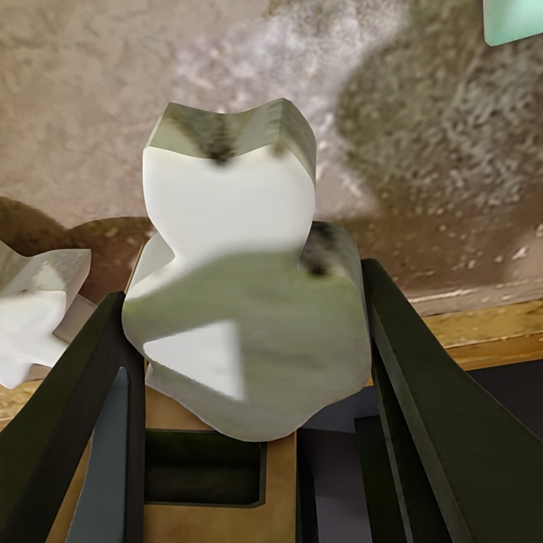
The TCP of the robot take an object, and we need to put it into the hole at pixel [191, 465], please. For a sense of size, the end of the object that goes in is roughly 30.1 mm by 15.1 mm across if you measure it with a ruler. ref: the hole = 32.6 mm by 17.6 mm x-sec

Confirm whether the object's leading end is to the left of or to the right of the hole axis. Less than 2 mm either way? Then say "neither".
right

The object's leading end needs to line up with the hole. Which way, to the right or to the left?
left

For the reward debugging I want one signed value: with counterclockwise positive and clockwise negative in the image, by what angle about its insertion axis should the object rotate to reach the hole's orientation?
4°

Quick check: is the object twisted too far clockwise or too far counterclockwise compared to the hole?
clockwise

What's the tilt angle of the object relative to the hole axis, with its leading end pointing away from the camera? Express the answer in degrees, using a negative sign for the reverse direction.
4

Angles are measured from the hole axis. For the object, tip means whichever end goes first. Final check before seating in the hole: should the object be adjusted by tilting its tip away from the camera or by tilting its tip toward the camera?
It should be adjusted by tilting its tip 4° toward the camera.

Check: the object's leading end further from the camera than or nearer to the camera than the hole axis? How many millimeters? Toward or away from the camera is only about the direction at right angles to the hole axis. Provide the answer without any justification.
further, 10.2 mm

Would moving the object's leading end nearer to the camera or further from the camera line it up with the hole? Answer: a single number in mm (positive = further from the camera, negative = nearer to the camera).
-10.2

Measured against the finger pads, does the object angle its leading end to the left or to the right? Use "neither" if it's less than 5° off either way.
left

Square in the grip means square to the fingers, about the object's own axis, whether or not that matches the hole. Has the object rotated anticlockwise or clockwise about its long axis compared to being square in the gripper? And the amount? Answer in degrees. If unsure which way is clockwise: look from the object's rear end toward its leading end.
clockwise, 9°
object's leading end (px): (251, 416)
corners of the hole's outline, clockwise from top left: (130, 430), (263, 435), (258, 505), (111, 499)
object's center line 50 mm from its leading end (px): (242, 274)
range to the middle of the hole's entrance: 13.7 cm
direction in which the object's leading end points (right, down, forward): [0.01, 0.71, 0.70]

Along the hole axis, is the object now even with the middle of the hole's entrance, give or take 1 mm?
yes
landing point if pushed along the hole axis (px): (251, 418)
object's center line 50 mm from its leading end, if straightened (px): (243, 262)
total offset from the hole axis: 18.8 mm
